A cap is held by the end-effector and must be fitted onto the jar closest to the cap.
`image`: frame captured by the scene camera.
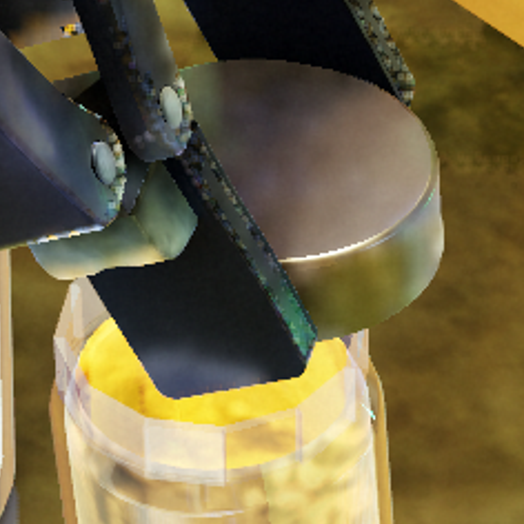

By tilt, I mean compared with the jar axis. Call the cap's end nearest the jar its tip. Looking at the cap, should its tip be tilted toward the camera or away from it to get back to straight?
away

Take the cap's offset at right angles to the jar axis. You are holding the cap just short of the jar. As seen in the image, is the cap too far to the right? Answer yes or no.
Yes

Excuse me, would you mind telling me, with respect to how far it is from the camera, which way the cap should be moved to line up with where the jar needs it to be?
Nearer the camera

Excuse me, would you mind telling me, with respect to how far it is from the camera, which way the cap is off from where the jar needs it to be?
Too far from the camera

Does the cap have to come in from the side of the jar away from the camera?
Yes
